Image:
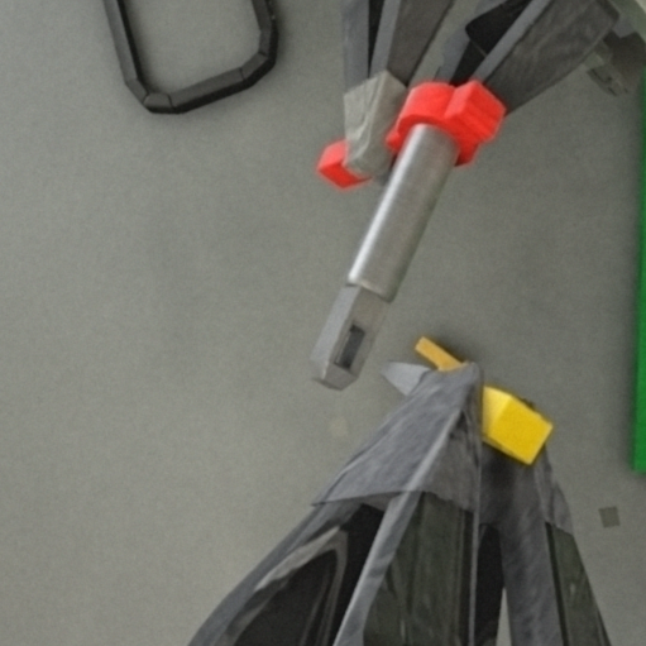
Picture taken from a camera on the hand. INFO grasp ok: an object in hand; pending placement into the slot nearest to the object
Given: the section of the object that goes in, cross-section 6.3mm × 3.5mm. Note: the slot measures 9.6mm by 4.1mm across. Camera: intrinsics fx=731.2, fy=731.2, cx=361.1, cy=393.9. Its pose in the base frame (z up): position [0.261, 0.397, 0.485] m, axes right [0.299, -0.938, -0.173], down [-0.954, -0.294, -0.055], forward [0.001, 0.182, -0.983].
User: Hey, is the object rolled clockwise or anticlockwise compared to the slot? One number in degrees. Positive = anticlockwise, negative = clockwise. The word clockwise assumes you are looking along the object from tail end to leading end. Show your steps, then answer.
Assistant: Across its leading end, its midline runs from (382, 378) to (393, 361)
Matched to the slot, that would run from (383, 378) to (392, 361)
So it's rolled about 2° clockwise
So: -2

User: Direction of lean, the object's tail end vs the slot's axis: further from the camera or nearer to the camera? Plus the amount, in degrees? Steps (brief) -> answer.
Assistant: Leading end at (388, 370)
30 mm back along its center line: (462, 403)
If it were straight, that would be at (474, 376)
The difference has a component of 9.0 px nearer to the camera
At about 4.09 px/mm, that's 9.0 / 4.09 = 2.2 mm
Its tail end leans asin(2.2 / 30) = 4° that way, so its leading end points further from the camera
So: 4° nearer

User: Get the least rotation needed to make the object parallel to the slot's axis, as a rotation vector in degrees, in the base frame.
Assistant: [2, 8, 7]

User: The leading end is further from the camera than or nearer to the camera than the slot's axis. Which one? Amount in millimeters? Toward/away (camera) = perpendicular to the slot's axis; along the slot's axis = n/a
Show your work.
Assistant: Leading end at (388, 370), slot at (353, 346)
Gap along the axis ≈ 3.2 mm
Pushed straight in, it lands at (380, 369)
Its miss has a component of 28.0 px further from the camera
Scale that way ≈ 3.76 px/mm
Offset = 28.0 / 3.76 = 7.4 mm
So: 7.4 mm further

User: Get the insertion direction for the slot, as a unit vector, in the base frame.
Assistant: [-0.09, 0.66, -0.74]

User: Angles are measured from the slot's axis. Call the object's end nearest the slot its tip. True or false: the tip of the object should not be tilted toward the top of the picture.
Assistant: True
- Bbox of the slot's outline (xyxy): [336, 321, 369, 371]
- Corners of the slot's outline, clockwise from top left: (354, 321), (369, 331), (352, 371), (336, 362)
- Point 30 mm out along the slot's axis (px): (434, 348)
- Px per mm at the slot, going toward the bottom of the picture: 4.5
